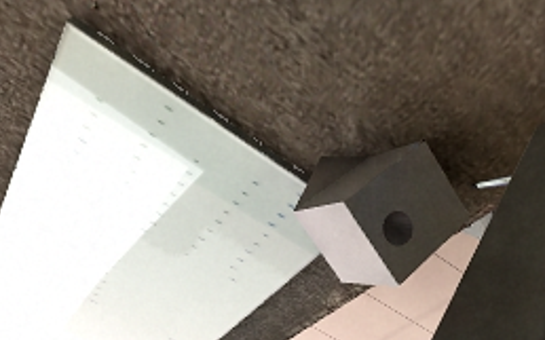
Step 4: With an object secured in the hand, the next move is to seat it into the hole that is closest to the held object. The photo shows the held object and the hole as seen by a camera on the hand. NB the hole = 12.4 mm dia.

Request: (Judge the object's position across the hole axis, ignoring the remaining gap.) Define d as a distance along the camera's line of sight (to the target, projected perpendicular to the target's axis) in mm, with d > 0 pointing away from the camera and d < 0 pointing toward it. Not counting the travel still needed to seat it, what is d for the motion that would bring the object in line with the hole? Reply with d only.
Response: 5.1

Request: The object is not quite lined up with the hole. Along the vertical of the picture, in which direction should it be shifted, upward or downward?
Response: Downward
